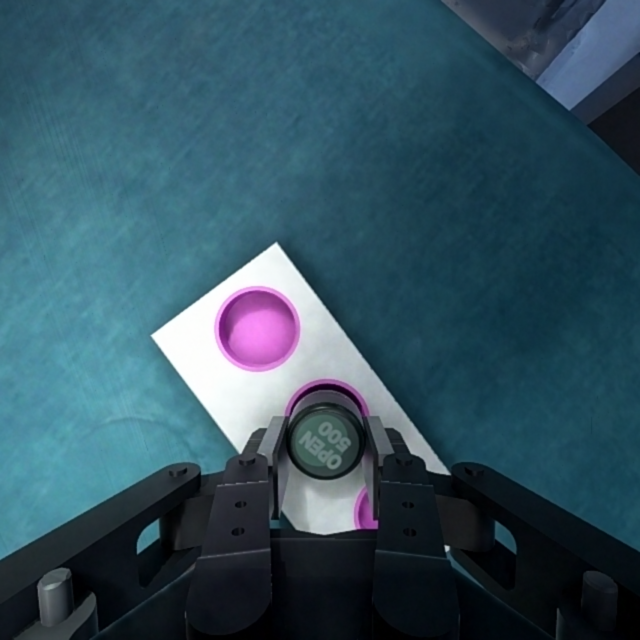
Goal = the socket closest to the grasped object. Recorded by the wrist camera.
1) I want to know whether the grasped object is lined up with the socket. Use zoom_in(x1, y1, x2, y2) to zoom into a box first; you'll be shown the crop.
zoom_in(260, 350, 410, 500)
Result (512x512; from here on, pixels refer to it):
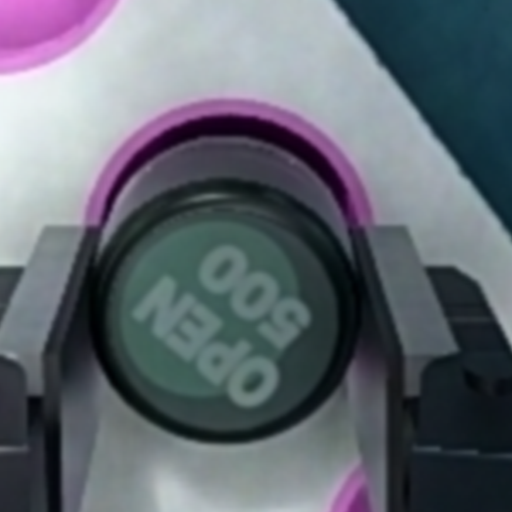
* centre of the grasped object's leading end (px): (226, 255)
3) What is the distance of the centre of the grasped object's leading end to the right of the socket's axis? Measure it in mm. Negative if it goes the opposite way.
-0.4
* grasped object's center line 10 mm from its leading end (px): (225, 287)
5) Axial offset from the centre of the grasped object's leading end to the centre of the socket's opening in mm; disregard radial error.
Hard to tell when looking along the axis: probably 0 to 17 mm. A look from the side would settle it.
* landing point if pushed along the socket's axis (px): (225, 247)
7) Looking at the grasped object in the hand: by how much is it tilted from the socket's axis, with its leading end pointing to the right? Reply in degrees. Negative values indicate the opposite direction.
1.7
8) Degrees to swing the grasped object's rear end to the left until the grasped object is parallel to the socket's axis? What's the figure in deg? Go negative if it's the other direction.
-1.7
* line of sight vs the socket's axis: 14.7°
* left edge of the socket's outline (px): (96, 246)
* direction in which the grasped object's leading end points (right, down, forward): [0.02, -0.09, 1.00]
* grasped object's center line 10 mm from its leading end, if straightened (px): (228, 279)
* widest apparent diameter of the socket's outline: 264 px
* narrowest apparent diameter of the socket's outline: 262 px
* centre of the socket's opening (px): (228, 245)
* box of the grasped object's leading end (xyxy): [103, 134, 349, 373]
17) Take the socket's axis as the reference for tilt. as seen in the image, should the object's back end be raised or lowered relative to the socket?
it should be raised.
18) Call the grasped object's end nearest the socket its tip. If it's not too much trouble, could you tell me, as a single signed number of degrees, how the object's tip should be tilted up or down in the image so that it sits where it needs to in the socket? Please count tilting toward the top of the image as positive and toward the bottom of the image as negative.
-5.5°
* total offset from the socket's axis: 0.4 mm
